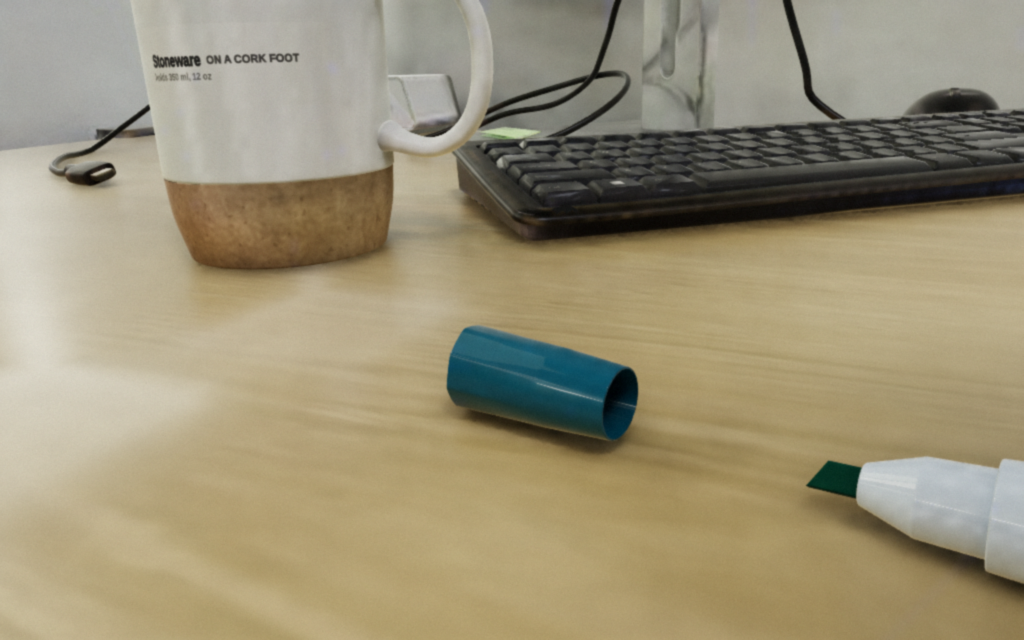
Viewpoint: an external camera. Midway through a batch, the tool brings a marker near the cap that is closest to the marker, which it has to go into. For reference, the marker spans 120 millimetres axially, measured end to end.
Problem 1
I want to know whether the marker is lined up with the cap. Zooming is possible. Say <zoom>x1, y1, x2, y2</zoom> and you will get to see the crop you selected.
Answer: <zoom>524, 140, 1024, 640</zoom>
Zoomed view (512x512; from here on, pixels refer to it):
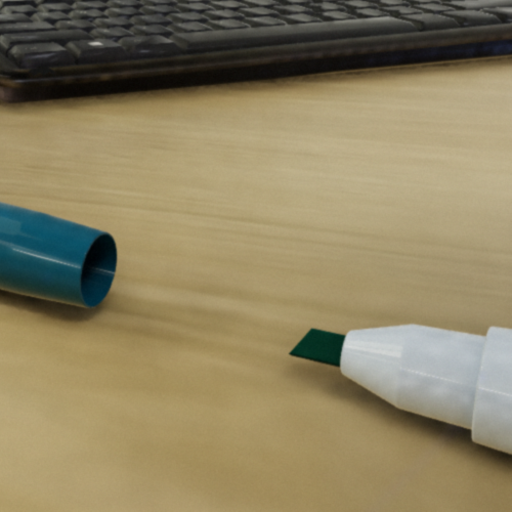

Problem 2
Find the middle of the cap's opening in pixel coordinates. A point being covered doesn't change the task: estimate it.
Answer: [99, 270]

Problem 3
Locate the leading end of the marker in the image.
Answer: [292, 346]

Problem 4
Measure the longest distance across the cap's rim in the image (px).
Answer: 73 px

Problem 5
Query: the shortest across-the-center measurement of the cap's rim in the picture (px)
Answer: 32 px

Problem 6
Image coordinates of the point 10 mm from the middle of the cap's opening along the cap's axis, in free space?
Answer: [151, 283]

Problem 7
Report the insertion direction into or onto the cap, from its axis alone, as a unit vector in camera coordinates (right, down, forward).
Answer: [-0.80, -0.16, 0.57]

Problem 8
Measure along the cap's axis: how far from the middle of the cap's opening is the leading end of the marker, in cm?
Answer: 3.38 cm

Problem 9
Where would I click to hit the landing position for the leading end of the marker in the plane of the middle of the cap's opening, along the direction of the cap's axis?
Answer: [97, 292]

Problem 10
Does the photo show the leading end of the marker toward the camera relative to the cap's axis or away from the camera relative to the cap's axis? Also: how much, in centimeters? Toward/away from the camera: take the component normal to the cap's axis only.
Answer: away, 0.13 cm

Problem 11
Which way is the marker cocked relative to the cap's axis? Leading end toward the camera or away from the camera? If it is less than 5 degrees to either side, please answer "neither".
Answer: neither

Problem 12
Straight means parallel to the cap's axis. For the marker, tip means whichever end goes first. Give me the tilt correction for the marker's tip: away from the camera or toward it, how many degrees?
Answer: Toward the camera, 2°

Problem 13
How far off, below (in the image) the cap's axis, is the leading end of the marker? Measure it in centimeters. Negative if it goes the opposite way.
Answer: 0.39

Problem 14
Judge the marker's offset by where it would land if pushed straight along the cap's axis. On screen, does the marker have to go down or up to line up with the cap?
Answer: Up

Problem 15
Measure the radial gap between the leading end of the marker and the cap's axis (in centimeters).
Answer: 0.41 cm
